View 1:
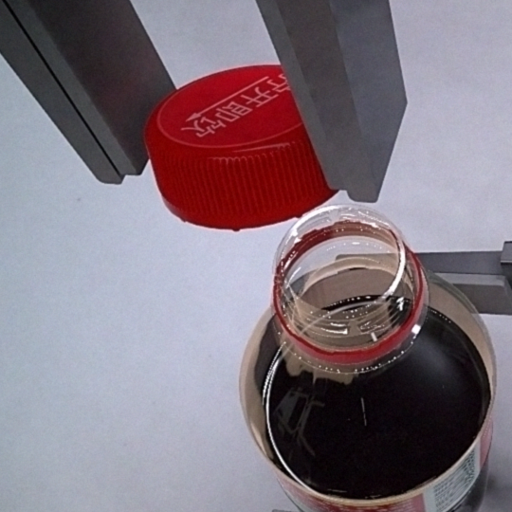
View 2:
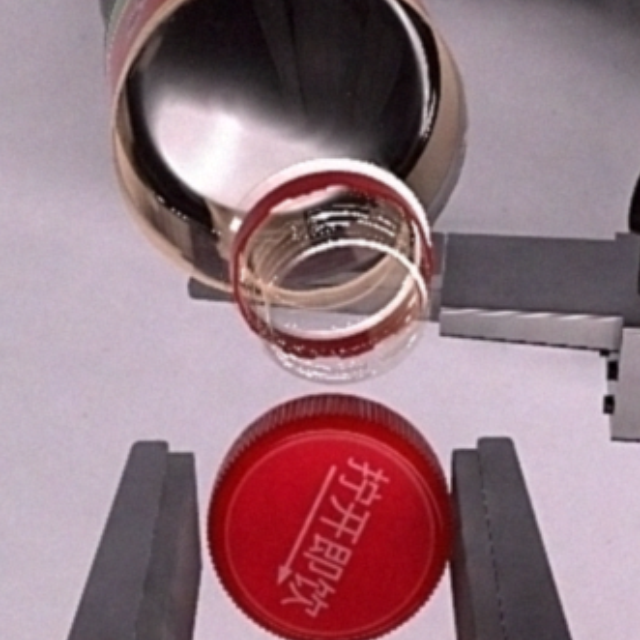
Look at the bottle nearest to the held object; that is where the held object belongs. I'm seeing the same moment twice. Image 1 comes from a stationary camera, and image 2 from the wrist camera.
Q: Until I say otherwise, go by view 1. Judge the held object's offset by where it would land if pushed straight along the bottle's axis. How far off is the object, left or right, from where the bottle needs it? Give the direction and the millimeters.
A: 10 mm left

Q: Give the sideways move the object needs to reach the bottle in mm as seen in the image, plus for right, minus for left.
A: +10 mm

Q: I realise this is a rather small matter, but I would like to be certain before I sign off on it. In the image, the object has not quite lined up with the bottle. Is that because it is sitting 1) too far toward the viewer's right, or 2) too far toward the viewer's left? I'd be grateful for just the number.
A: 2

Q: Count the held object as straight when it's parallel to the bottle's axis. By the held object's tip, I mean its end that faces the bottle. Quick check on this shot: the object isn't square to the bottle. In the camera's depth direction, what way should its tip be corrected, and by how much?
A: Away from the camera, 24°

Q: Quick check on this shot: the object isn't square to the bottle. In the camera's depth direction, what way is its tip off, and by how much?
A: Toward the camera, 24°

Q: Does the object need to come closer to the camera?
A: No.
